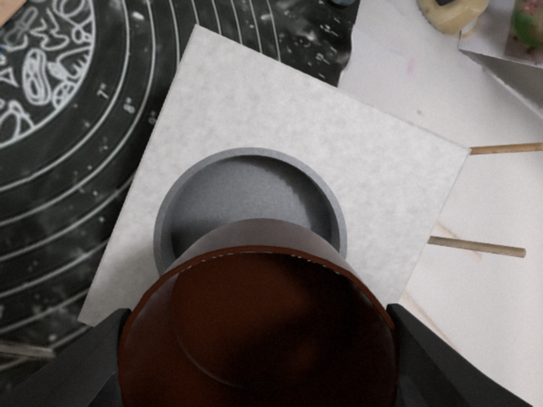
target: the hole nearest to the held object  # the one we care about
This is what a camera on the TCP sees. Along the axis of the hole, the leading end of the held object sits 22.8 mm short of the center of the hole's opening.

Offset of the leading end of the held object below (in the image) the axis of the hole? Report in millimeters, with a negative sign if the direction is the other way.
14
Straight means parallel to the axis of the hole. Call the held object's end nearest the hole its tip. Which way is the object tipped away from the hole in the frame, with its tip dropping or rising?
rising
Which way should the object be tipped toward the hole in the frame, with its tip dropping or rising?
dropping
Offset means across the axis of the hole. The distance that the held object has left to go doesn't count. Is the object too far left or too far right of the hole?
right
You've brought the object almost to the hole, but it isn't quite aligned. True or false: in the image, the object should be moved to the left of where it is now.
True
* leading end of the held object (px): (262, 306)
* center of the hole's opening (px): (250, 244)
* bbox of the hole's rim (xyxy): [161, 155, 339, 330]
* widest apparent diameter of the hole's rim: 179 px
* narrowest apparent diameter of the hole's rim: 175 px
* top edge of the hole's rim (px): (250, 154)
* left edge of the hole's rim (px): (160, 245)
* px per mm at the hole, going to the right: 2.9
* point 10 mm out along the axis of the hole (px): (250, 251)
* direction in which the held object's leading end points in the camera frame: [0.00, -0.27, 0.96]
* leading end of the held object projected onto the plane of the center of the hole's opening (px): (261, 283)
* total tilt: 9.0°
